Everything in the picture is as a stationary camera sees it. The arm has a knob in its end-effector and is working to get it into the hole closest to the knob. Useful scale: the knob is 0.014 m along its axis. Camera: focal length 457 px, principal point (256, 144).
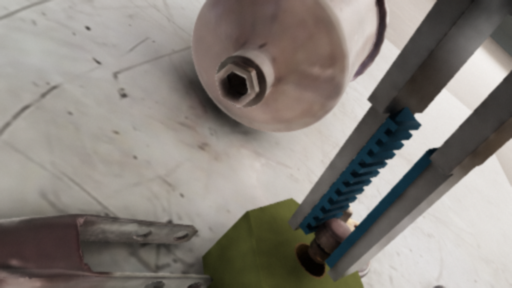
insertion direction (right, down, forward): [-0.58, 0.65, 0.49]
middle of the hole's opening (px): (311, 259)
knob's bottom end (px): (317, 255)
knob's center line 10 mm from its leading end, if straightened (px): (336, 238)
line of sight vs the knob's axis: 54°
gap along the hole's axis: 4.4 mm
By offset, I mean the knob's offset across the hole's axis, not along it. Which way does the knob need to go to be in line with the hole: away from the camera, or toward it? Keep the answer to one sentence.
It needs to go away from the camera.
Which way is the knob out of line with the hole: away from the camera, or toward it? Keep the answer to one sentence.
It is out of line toward the camera.
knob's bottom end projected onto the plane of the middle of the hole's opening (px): (308, 261)
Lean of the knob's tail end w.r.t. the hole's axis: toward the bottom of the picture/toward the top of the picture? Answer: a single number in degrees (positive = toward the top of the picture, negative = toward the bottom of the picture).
6
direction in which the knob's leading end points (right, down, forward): [-0.48, 0.72, 0.50]
